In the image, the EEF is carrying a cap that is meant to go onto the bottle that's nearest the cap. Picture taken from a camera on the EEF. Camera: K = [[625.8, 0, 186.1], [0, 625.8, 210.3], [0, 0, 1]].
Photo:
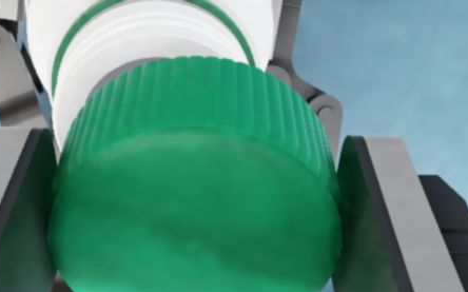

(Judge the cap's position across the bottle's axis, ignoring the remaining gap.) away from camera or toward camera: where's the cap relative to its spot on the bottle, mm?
away from camera, 3.1 mm

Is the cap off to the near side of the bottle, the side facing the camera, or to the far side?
far

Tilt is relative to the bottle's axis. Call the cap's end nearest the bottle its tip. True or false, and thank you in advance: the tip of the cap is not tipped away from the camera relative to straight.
True

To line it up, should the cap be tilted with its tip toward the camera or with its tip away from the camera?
Tilt it 3° with its tip away from the camera.

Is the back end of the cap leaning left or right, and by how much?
Left, 6°

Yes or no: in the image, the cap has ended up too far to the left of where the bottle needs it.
No
